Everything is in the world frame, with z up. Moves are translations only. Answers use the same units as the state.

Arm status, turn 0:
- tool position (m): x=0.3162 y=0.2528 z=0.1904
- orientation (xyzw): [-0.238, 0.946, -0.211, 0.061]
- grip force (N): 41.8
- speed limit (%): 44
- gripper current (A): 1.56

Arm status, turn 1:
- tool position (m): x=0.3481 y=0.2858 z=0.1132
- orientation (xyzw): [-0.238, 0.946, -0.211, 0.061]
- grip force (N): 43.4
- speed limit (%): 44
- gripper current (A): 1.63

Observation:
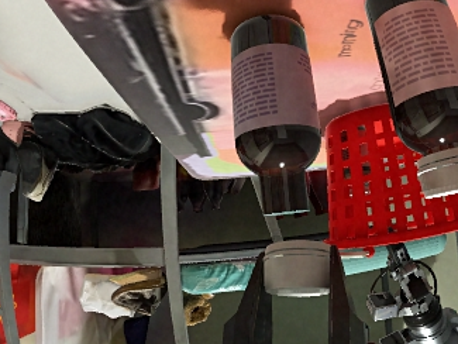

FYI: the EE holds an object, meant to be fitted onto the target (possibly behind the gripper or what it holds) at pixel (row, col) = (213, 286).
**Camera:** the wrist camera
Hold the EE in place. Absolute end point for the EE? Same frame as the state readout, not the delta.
x=0.3481 y=0.2858 z=0.1132

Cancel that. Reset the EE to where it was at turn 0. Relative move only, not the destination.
x=-0.0319 y=-0.0330 z=0.0772

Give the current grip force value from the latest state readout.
43.4 N
